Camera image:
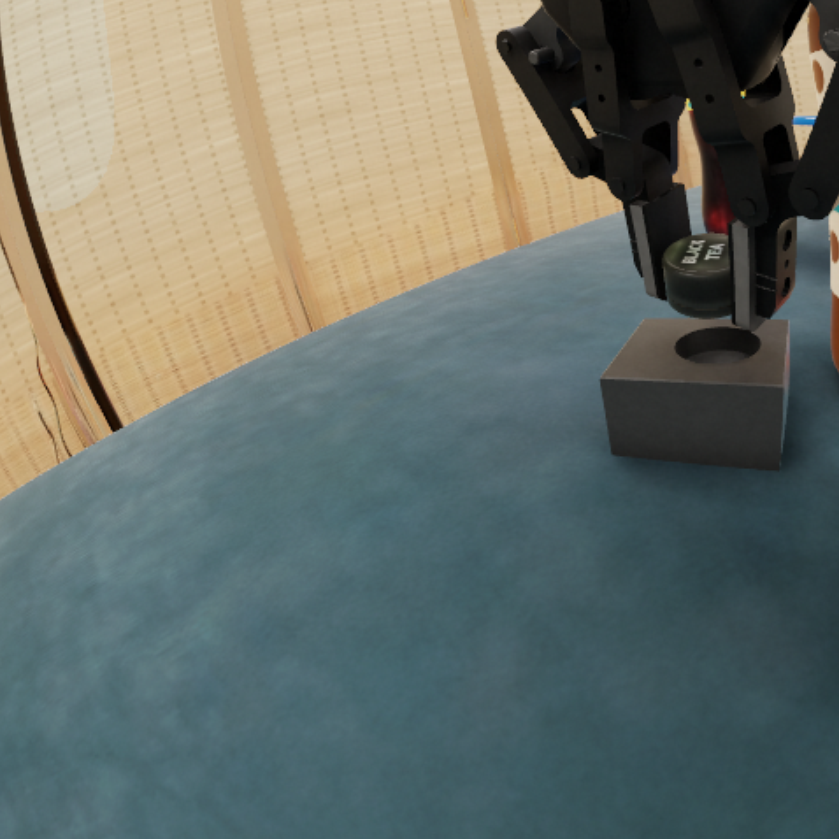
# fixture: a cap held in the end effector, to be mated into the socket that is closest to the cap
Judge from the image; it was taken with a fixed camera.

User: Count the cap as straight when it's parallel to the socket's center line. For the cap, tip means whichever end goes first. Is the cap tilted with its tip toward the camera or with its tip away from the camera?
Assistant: It's tilted 14° with its tip away from the camera.
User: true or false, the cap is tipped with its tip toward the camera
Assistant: false
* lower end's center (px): [710, 293]
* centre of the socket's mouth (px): [717, 344]
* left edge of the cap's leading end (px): [667, 296]
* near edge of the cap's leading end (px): [712, 319]
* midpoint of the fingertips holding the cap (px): [711, 284]
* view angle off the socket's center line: 66°
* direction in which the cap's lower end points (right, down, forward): [0.28, 0.74, 0.61]
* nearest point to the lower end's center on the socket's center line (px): [713, 292]
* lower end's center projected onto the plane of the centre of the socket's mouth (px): [714, 345]
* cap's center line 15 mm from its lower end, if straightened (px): [706, 250]
